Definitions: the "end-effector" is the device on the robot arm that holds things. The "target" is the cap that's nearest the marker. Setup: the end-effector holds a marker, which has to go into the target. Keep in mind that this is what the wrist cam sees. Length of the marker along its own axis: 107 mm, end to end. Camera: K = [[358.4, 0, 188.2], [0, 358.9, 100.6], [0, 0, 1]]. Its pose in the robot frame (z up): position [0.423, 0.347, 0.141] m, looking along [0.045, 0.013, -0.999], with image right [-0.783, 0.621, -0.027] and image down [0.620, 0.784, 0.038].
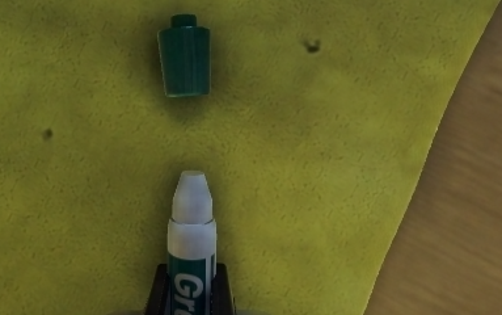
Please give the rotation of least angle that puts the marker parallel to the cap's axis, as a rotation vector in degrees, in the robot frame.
[0, 0, 4]
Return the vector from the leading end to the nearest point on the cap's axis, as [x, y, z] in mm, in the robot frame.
[0.0, 0.0, 0.0]
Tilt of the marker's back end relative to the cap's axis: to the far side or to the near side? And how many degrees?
1° to the far side
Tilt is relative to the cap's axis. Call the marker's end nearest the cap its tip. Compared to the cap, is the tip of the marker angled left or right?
Right.
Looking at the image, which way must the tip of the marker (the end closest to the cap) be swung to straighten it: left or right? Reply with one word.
left
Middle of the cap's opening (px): [188, 95]
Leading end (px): [192, 172]
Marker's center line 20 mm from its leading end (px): [192, 227]
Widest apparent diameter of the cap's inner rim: 41 px
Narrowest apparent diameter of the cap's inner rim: 1 px
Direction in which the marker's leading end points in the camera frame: [0.01, -1.00, -0.05]
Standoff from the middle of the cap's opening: 28 mm
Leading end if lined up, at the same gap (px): [192, 172]
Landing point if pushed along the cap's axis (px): [187, 95]
